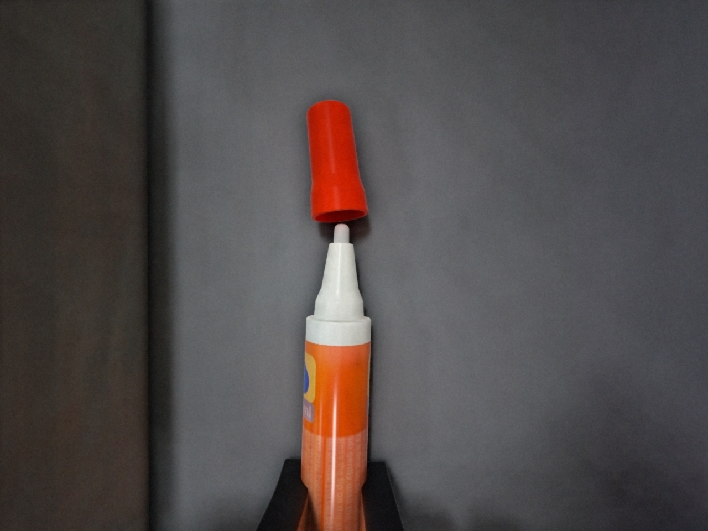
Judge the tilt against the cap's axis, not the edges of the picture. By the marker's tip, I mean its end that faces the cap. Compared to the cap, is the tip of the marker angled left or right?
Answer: Right.
